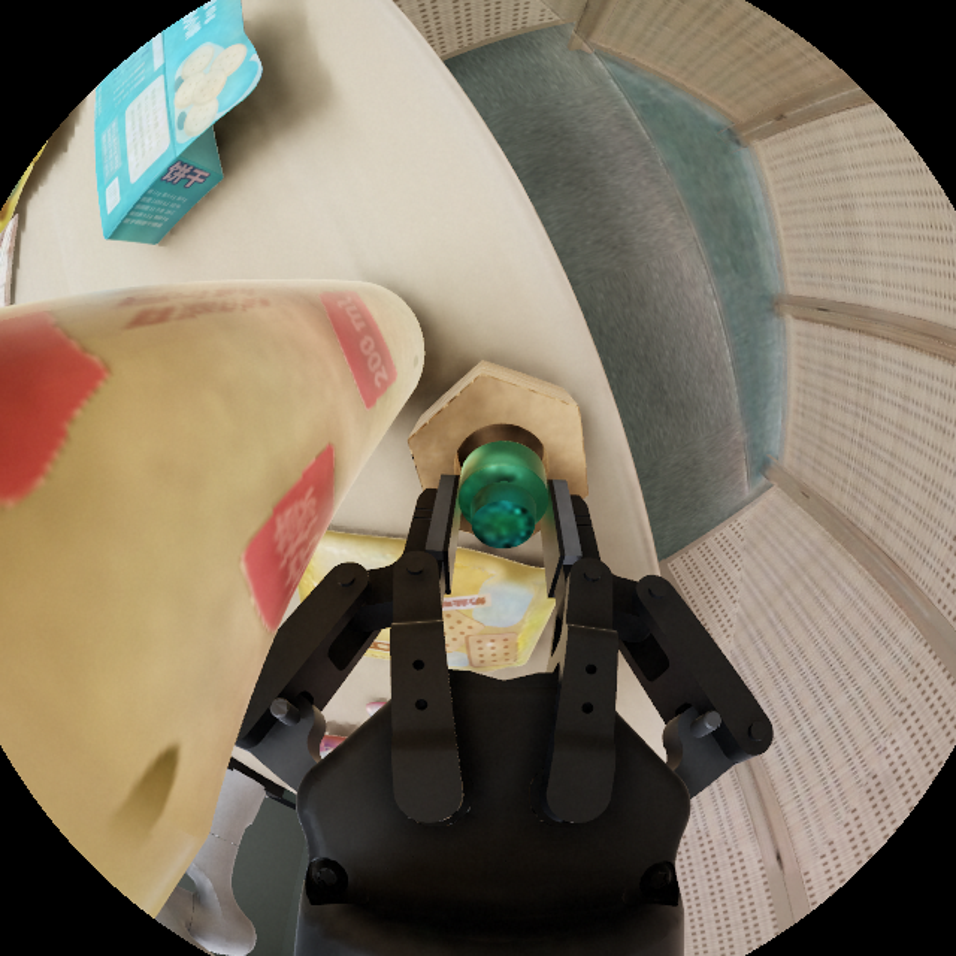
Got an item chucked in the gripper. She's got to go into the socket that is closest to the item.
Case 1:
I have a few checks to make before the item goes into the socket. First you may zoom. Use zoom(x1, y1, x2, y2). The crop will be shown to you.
zoom(400, 380, 590, 570)
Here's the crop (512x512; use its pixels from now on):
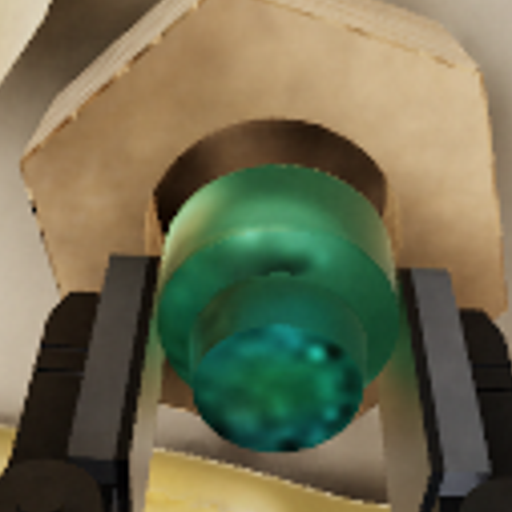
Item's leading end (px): [278, 259]
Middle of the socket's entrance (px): [273, 240]
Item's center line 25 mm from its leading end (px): [276, 375]
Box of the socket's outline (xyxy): [144, 118, 401, 350]
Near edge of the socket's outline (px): [263, 118]
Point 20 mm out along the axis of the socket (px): [278, 308]
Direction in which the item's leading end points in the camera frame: [0.06, -0.56, 0.83]
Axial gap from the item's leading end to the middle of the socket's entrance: 2.4 mm
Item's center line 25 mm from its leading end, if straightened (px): [285, 352]
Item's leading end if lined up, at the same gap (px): [274, 247]
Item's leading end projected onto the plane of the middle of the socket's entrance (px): [277, 252]
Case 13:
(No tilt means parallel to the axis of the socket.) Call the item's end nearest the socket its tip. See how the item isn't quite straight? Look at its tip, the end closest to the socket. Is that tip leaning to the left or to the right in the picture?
Right
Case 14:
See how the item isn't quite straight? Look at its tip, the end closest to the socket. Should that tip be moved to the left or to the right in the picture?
Left
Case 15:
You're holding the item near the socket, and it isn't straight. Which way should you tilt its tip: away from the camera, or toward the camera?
away
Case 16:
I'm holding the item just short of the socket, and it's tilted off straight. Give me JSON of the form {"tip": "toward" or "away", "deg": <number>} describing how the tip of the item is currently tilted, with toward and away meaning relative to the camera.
{"tip": "toward", "deg": 8}
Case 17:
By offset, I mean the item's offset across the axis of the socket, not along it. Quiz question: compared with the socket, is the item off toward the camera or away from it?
Away from it
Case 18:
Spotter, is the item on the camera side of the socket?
No
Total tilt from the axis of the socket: 8 degrees
